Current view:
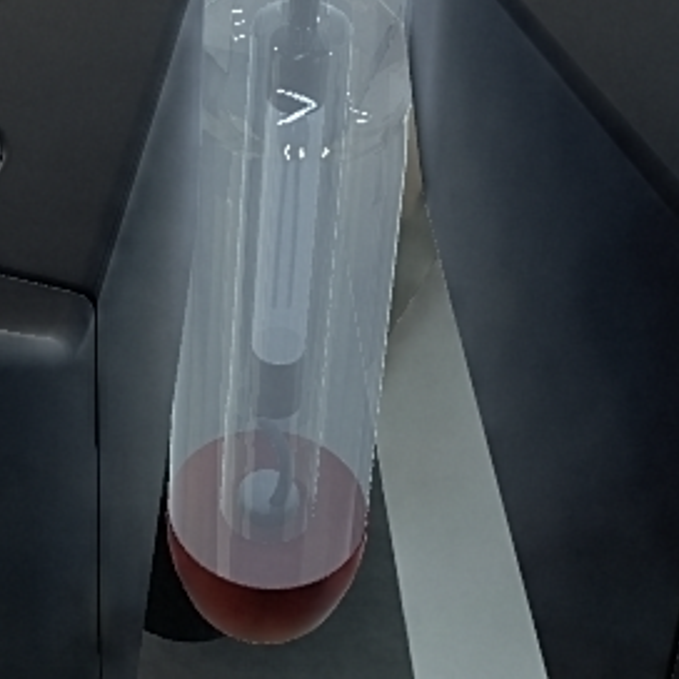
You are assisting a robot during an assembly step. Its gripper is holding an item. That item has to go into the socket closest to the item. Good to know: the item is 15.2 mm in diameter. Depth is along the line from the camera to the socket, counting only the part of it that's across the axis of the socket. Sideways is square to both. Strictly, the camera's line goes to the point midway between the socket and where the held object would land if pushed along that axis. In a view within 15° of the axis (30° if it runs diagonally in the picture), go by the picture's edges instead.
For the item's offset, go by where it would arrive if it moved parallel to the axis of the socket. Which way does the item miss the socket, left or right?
right

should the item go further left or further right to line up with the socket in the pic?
further left

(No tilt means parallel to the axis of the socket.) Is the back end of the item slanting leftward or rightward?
It slants leftward.

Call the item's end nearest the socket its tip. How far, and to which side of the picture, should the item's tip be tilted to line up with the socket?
18° to the left

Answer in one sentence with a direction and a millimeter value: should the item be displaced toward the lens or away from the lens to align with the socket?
It should be displaced 9.2 mm away from the lens.
